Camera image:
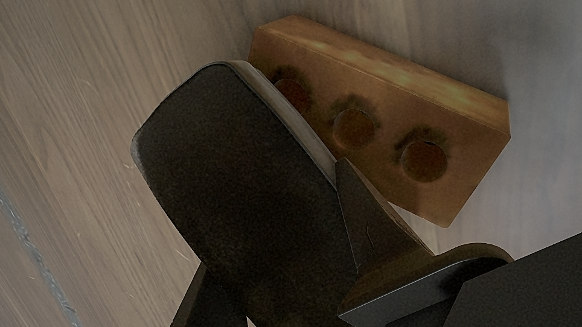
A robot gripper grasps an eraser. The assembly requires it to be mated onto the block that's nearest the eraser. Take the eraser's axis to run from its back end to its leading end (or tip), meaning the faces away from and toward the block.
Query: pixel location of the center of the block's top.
(352, 130)
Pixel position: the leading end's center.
(291, 206)
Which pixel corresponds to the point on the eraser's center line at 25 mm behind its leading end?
(270, 233)
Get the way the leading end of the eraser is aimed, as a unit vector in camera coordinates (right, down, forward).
[0.32, -0.36, 0.88]
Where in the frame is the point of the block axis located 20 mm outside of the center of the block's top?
(337, 149)
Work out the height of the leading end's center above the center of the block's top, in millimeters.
23 mm
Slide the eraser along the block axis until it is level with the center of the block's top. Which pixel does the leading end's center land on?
(311, 181)
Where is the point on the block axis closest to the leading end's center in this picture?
(335, 153)
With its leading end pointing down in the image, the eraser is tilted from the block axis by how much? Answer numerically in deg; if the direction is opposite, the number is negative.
+8.3
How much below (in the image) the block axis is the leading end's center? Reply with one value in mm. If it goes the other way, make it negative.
+26
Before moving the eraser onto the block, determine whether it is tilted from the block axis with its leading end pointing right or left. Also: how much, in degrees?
left, 5.2°
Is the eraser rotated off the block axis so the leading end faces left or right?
left
